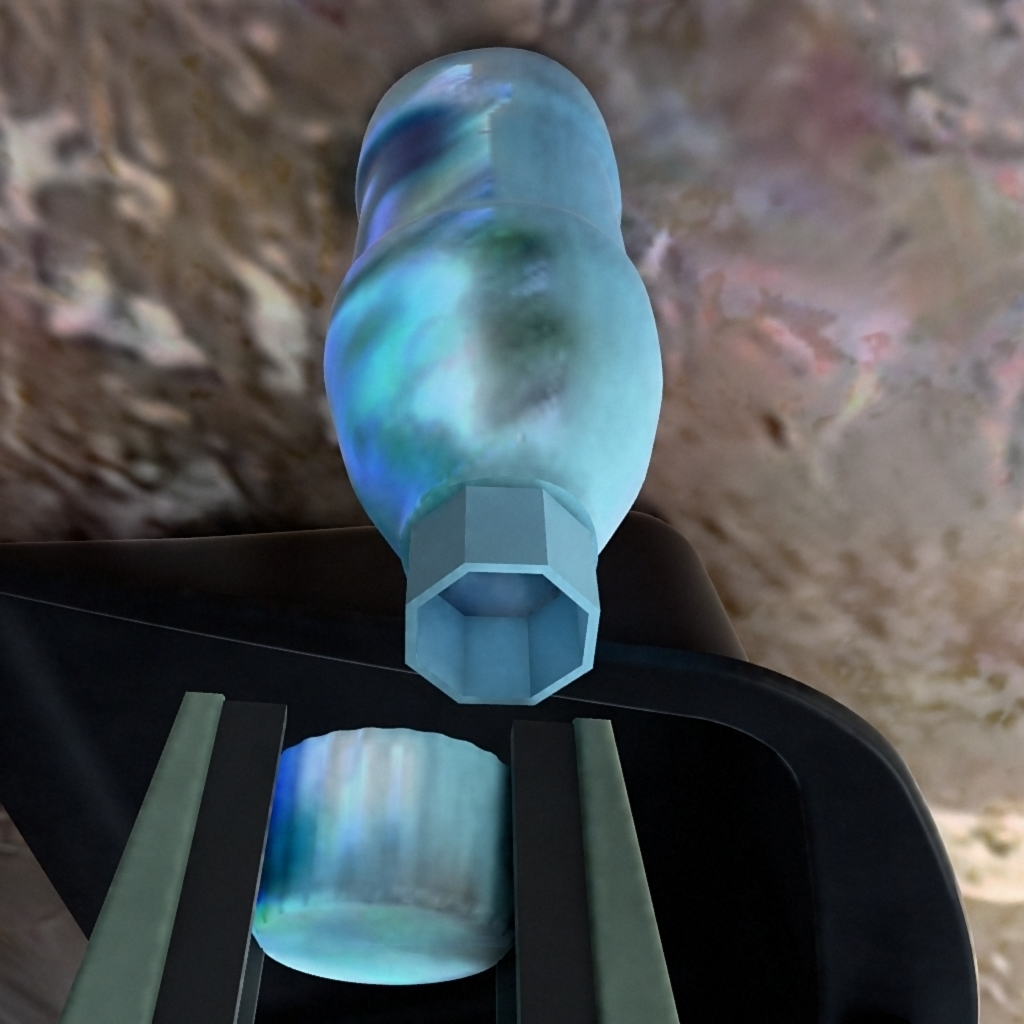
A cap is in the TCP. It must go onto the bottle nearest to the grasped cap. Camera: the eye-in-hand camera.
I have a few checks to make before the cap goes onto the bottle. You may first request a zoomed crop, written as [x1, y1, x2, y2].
[140, 424, 740, 1024]
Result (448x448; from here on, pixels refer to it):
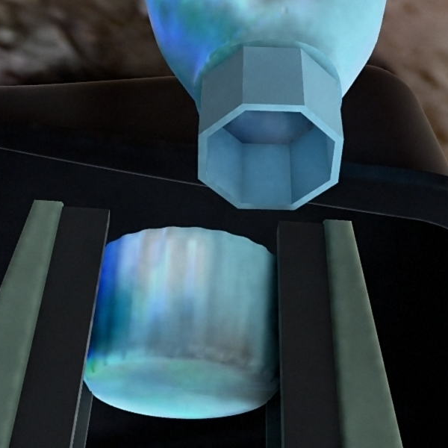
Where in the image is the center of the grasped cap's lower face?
(189, 271)
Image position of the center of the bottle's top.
(269, 159)
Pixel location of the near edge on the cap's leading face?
(186, 225)
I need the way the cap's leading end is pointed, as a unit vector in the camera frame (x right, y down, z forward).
[0.01, -0.79, 0.62]
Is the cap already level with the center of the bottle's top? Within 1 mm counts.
no
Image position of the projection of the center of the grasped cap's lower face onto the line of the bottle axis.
(270, 224)
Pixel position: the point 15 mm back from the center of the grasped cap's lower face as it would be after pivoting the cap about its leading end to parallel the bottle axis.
(183, 347)
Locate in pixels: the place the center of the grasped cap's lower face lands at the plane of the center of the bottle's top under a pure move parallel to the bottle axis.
(194, 204)
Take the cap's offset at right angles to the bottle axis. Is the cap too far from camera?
Yes
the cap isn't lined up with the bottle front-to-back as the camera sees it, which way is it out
back, away from the camera
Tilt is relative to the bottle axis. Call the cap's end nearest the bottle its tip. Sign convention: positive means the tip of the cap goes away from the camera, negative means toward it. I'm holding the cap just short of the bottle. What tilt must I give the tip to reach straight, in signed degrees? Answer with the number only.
15
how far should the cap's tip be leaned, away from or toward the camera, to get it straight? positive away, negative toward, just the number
+15°
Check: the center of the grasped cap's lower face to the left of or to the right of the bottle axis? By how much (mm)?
left, 13 mm
